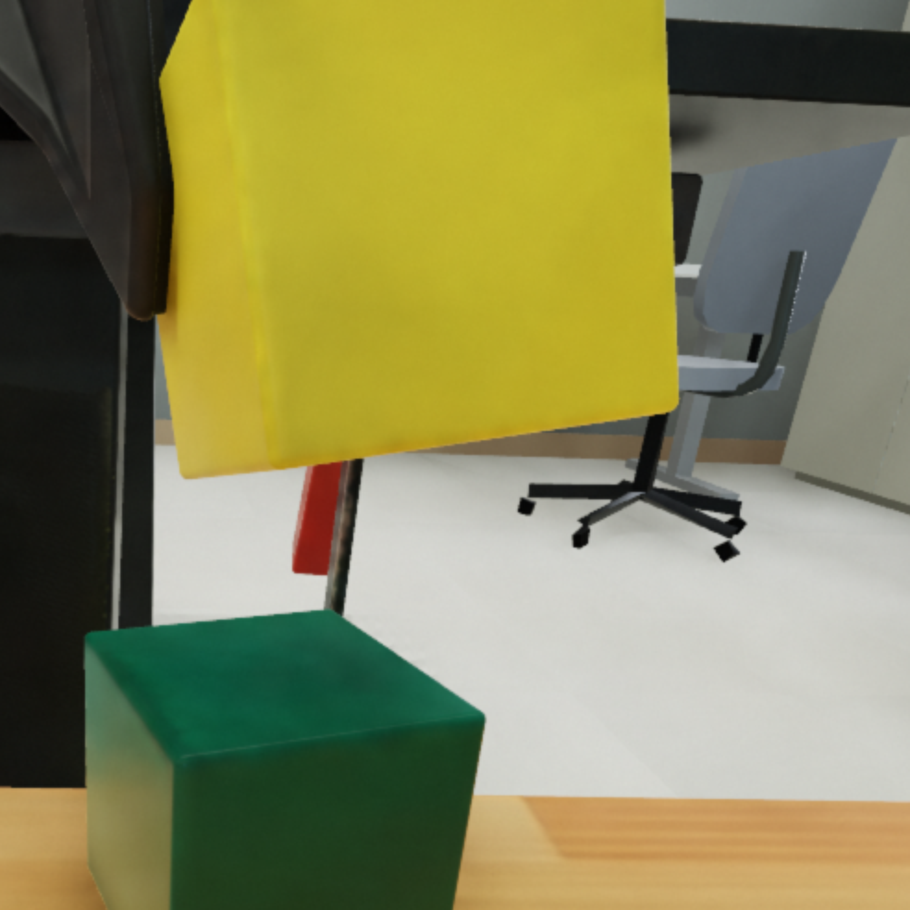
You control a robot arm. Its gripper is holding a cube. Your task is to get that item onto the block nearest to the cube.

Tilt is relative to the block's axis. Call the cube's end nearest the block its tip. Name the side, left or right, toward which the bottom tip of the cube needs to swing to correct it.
left
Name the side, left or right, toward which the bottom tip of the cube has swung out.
right
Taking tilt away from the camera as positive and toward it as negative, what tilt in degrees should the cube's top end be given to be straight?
-9°
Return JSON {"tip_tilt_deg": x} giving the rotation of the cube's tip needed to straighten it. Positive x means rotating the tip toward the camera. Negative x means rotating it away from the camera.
{"tip_tilt_deg": -9}
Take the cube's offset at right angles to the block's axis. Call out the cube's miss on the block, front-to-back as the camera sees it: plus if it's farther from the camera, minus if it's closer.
-5 mm
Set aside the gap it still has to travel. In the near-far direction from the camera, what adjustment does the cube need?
Move it farther from the camera.
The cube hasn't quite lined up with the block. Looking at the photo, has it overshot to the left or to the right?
It has overshot to the right.
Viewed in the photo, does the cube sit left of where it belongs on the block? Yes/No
No
